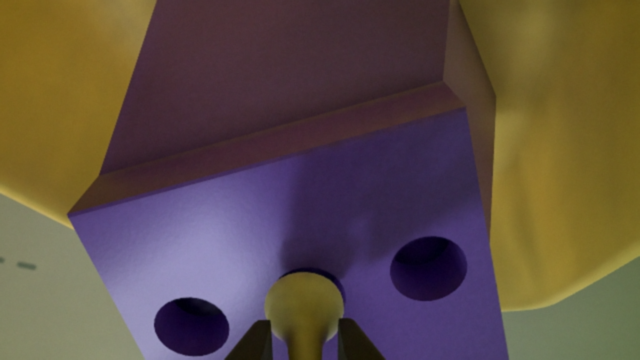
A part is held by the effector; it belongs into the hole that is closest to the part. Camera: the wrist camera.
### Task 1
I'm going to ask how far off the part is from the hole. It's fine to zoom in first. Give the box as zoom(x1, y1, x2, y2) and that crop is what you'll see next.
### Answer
zoom(180, 140, 400, 360)
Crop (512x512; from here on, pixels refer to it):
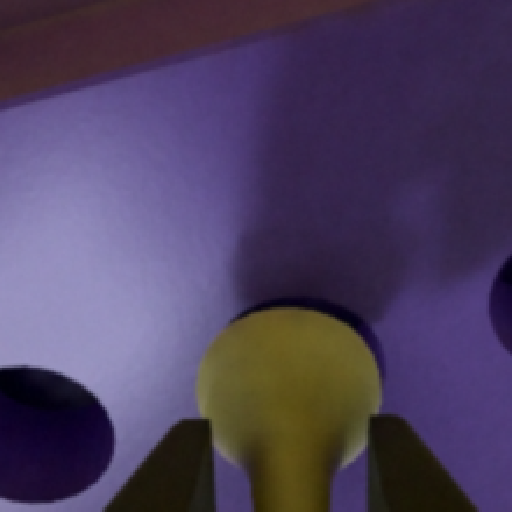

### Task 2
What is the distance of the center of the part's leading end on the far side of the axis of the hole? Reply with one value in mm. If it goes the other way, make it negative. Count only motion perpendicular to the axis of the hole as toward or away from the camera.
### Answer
-5.6

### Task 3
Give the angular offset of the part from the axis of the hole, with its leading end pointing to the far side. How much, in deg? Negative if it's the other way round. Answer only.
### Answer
-3

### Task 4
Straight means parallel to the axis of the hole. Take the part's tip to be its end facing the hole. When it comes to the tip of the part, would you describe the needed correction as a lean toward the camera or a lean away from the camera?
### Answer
Away

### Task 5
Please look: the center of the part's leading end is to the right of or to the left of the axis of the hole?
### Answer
Left

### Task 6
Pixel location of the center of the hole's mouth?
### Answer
x=297, y=370

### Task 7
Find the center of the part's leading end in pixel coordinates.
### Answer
x=288, y=378

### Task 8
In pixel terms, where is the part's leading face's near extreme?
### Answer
x=287, y=305

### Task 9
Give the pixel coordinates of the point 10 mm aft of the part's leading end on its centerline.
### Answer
x=288, y=453

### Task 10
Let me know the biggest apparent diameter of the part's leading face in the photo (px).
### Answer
181

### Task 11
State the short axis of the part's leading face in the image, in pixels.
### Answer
139

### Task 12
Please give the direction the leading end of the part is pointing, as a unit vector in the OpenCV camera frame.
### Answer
[-0.03, -0.47, 0.88]

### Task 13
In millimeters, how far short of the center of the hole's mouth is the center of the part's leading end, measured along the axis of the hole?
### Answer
8.6 mm

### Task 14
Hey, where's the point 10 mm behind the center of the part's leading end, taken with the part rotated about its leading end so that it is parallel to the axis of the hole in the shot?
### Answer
x=288, y=448

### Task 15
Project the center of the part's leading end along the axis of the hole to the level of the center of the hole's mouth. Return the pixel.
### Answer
x=288, y=325
